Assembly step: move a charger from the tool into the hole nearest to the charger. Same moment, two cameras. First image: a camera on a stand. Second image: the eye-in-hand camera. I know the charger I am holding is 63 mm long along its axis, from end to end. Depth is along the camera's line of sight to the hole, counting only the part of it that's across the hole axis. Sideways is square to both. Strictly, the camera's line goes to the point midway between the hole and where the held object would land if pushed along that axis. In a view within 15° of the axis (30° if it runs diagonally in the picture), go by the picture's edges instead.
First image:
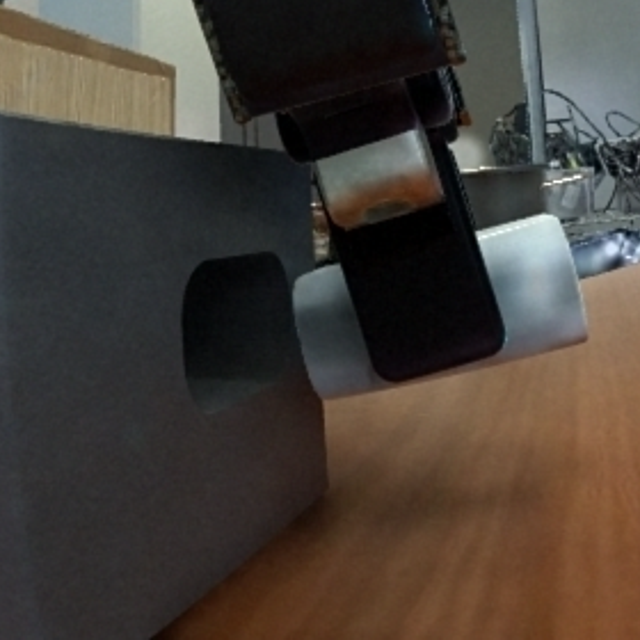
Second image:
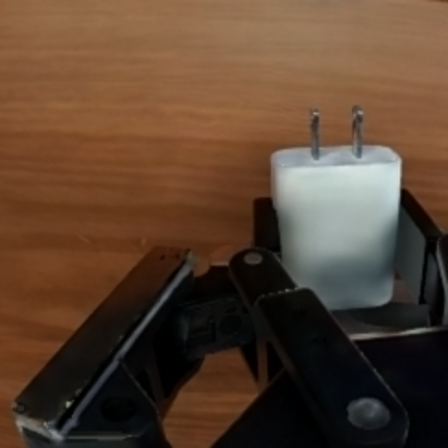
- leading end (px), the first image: (321, 330)
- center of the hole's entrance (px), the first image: (243, 327)
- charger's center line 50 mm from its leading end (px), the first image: (580, 269)
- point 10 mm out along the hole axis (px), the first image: (299, 328)
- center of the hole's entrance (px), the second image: (403, 314)
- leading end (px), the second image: (333, 292)
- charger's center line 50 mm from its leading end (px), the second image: (335, 146)
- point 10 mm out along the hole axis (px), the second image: (409, 286)
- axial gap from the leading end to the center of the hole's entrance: 4 mm
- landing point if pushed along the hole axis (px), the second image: (331, 304)
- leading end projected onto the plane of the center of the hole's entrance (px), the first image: (300, 330)
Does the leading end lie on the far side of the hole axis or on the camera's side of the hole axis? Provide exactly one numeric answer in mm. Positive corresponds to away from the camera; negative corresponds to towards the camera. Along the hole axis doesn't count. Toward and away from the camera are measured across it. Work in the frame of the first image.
25
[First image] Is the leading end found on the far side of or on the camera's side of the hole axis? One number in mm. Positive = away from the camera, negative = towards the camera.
25
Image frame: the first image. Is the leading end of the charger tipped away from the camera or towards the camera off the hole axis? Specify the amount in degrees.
towards, 8°
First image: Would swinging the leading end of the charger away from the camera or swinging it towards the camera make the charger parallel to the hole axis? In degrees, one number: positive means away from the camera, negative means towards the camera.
8
